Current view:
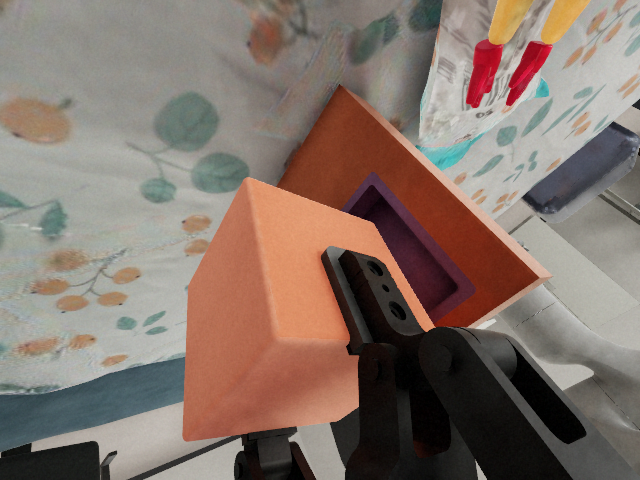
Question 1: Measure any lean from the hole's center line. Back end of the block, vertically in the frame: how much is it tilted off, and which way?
11°, up

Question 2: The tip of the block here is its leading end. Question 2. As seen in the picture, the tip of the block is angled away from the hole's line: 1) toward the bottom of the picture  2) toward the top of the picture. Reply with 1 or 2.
1

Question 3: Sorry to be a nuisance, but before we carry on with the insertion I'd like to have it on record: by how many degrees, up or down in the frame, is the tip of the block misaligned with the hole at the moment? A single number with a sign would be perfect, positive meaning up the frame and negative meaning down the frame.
-11°

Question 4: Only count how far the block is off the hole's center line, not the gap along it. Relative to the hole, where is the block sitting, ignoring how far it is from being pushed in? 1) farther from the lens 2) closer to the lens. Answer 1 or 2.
2

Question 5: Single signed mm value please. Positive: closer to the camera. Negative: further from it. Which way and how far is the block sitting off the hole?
5.1

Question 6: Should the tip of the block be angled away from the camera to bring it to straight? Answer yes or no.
yes

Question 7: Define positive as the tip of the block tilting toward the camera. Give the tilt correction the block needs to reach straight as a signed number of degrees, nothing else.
-7

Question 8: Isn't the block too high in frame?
No

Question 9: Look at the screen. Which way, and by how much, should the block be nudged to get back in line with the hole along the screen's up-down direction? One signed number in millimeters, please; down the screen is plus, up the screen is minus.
-21.9 mm

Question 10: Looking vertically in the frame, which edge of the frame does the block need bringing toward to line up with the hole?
The top edge
